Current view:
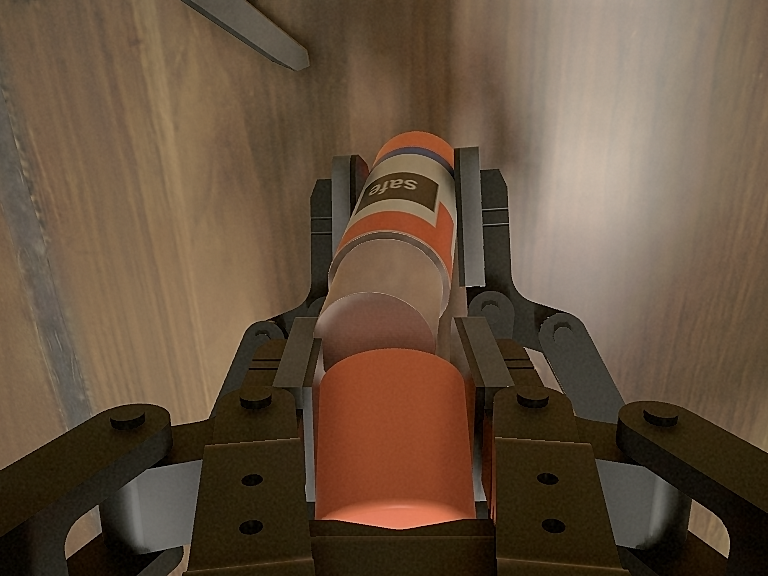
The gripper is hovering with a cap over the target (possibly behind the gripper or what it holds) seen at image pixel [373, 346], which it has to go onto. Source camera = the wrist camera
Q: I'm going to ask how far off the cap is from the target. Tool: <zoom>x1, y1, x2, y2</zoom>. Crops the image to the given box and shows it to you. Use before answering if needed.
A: <zoom>210, 176, 610, 576</zoom>
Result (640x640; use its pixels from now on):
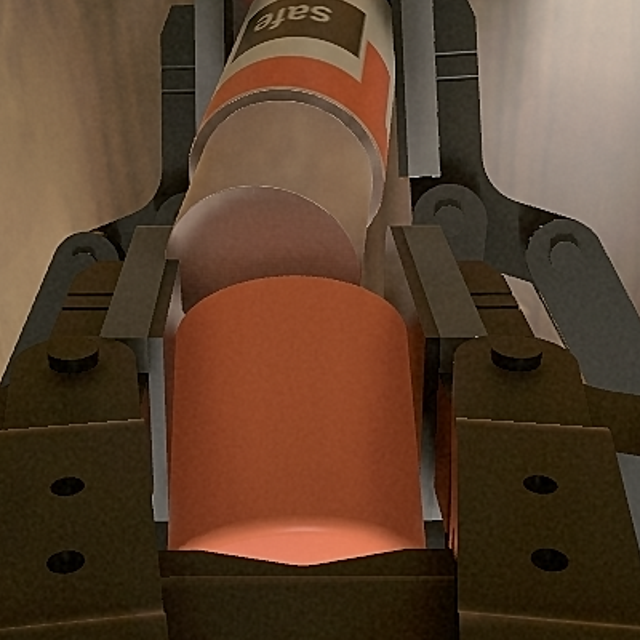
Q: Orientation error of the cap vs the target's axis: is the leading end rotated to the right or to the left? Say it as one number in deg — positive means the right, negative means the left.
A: -11
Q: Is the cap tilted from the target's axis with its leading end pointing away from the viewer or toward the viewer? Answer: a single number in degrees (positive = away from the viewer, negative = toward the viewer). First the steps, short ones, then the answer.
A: If it were straight, the cap would be seen about 37° from end-on
It's seen about 58° from end-on
Its back end leans 58 - 37 = 21° away from the viewer, so its leading end points toward the viewer
Answer: -21
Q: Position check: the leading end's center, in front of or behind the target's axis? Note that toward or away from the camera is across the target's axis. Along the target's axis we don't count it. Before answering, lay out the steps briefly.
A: Leading end at (291, 341), target at (261, 273)
Gap along the axis ≈ 6.5 mm
Pushed straight on, it lands at (297, 309)
Its miss has a component of 27.8 px away from the viewer
Scale that way ≈ 6.83 px/mm
Offset = 27.8 / 6.83 = 4.1 mm
Answer: Behind
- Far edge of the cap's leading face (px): (269, 397)
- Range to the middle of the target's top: 14.4 cm
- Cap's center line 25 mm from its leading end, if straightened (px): (262, 490)
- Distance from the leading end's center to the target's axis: 6.6 mm
